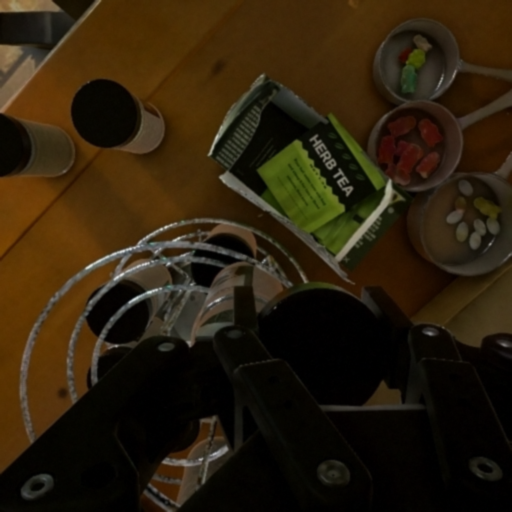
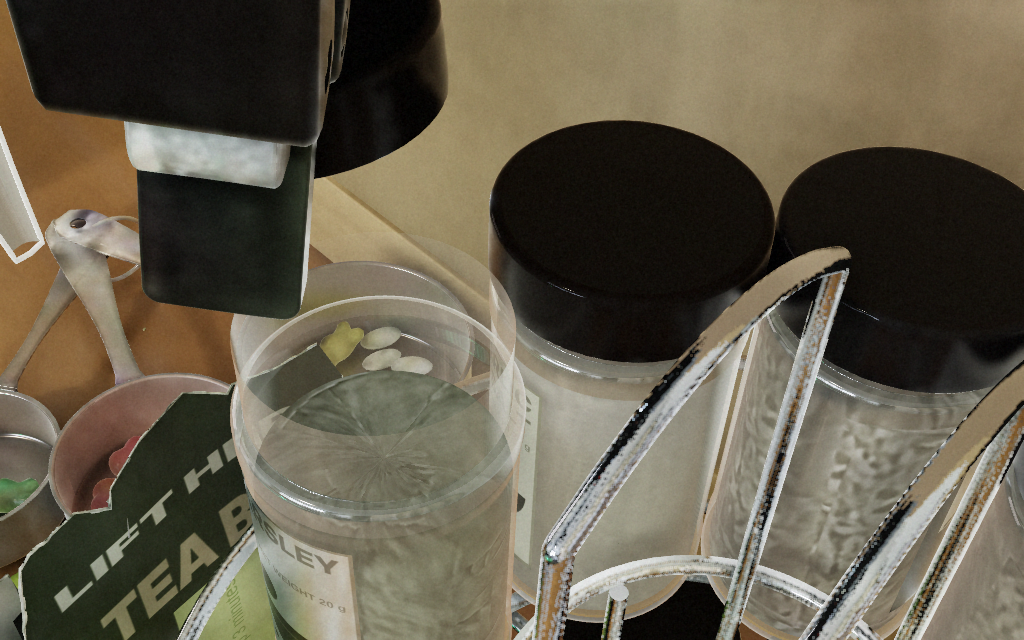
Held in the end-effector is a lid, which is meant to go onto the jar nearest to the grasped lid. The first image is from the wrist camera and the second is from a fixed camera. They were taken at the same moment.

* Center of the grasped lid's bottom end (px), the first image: (313, 345)
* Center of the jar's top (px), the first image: (241, 343)
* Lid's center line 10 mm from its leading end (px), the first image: (318, 354)
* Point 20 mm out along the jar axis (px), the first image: (238, 362)
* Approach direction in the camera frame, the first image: [0.01, -0.18, 0.98]
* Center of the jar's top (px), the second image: (379, 393)
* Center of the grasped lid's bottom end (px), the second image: (294, 93)
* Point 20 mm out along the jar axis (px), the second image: (372, 296)
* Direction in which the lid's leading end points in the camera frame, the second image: [0.05, 0.74, 0.67]
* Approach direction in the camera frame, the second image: [-0.03, 0.70, 0.71]
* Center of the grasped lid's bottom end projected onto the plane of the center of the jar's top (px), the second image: (314, 267)
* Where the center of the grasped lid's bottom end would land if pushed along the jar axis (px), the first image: (304, 314)
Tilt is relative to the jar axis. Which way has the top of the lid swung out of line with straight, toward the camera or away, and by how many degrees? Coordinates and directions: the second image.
Away from the camera, 3.8°
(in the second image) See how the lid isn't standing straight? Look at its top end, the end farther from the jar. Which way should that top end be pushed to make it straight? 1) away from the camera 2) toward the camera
2
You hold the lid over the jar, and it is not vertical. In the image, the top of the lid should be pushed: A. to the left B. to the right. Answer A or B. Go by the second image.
B
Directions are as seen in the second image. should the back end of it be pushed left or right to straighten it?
right
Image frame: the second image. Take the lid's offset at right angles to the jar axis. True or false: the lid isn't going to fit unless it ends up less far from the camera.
True
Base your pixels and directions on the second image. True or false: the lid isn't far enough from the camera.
False
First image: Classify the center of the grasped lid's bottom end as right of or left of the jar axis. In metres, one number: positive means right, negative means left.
0.028
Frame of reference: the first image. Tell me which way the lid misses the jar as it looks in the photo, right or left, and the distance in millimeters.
Right, 28 millimeters
